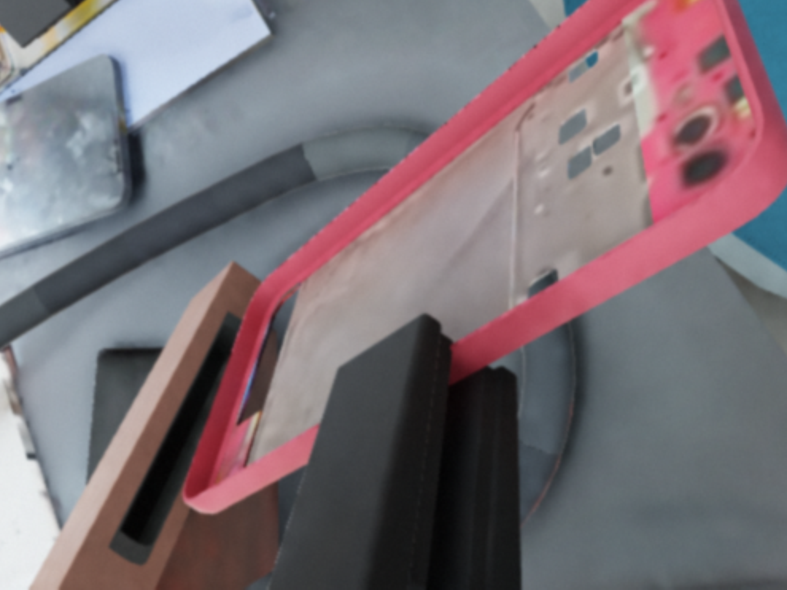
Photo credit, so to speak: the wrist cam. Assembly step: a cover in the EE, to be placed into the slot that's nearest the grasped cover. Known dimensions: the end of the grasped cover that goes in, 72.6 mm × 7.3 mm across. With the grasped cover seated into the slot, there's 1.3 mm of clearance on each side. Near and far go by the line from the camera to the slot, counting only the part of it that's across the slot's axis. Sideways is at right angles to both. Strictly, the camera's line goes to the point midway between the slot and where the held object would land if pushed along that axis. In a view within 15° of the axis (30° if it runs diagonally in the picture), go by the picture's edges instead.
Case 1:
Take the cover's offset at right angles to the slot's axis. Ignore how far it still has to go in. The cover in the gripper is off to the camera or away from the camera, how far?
To the camera, 4 mm.
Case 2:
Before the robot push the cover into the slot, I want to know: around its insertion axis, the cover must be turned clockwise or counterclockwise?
Clockwise
